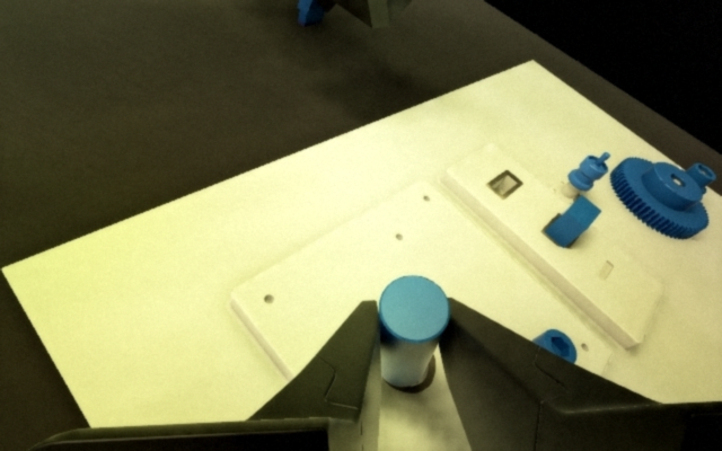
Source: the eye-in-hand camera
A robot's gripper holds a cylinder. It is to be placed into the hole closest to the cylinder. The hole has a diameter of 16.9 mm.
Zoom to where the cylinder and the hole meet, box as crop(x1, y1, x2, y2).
crop(290, 201, 540, 451)
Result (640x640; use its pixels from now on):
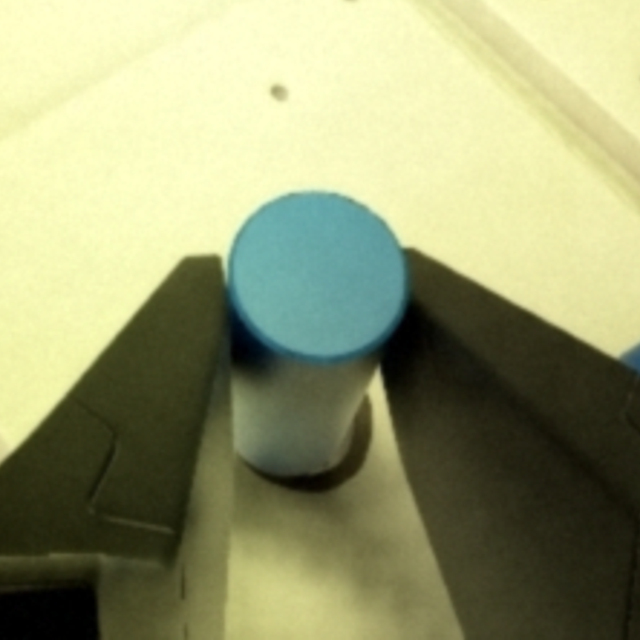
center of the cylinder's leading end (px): [284, 411]
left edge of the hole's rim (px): [236, 400]
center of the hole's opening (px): [297, 407]
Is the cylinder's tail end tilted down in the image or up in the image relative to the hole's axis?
down
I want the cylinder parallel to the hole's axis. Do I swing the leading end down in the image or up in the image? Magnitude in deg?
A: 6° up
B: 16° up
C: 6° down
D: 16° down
C
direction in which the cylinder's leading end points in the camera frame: [0.02, 0.54, 0.84]
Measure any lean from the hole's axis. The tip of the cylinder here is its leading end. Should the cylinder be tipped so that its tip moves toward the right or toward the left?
Its tip should move toward the left.
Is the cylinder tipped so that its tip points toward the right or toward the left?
Its tip points toward the right.
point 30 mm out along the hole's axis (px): [399, 315]
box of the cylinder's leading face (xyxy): [221, 348, 347, 477]
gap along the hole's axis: 4 mm
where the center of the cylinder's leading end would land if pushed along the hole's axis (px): [274, 420]
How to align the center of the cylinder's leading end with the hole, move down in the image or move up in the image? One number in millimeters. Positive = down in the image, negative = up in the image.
-2
